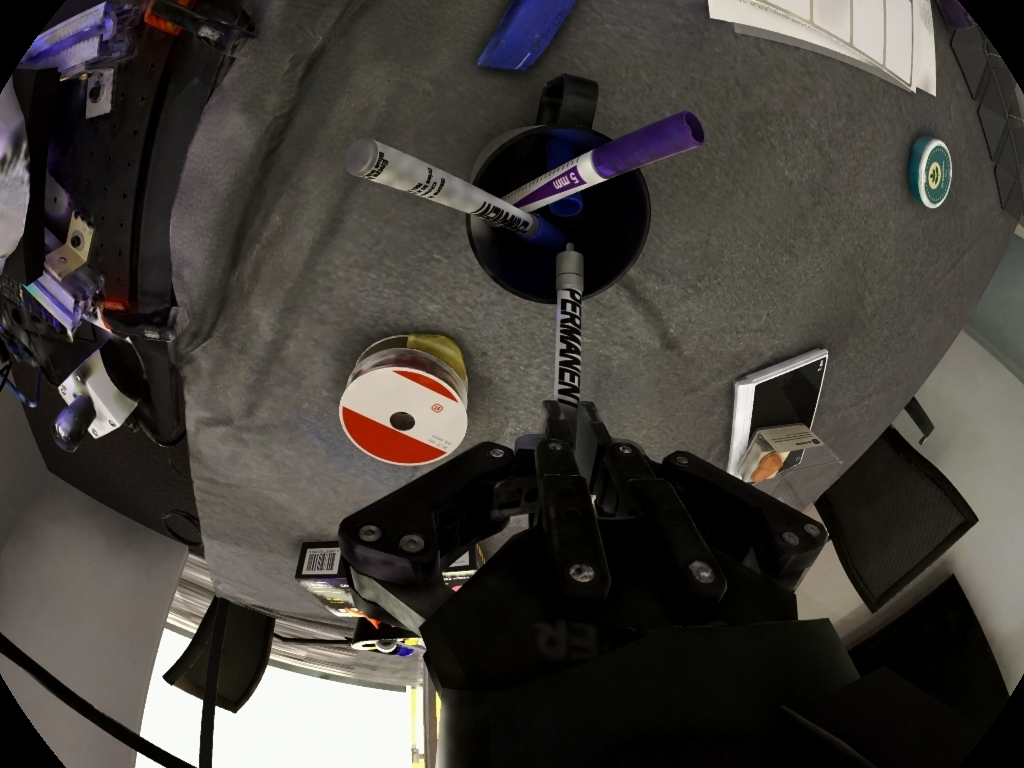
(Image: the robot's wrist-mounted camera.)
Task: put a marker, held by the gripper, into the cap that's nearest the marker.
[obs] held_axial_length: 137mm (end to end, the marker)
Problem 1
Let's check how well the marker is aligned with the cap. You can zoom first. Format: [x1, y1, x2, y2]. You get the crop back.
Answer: [480, 180, 660, 360]
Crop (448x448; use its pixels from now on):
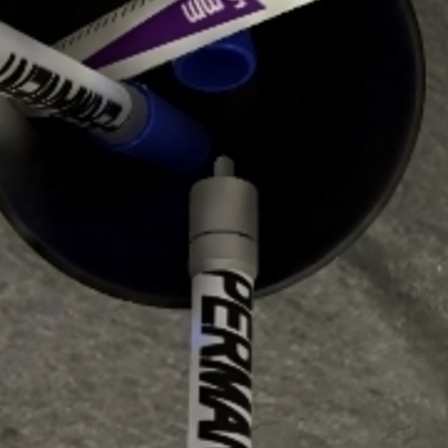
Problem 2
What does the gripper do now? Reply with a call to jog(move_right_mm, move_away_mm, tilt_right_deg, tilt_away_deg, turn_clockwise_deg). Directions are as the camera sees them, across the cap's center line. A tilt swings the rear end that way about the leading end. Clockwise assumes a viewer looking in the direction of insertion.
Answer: jog(0.1, 0.2, 5, -2, 0)
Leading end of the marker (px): (224, 157)
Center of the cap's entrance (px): (215, 68)
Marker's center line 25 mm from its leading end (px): (223, 273)
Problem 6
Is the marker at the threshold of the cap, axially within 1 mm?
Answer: No
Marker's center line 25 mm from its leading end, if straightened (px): (234, 271)
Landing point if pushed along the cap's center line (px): (214, 68)
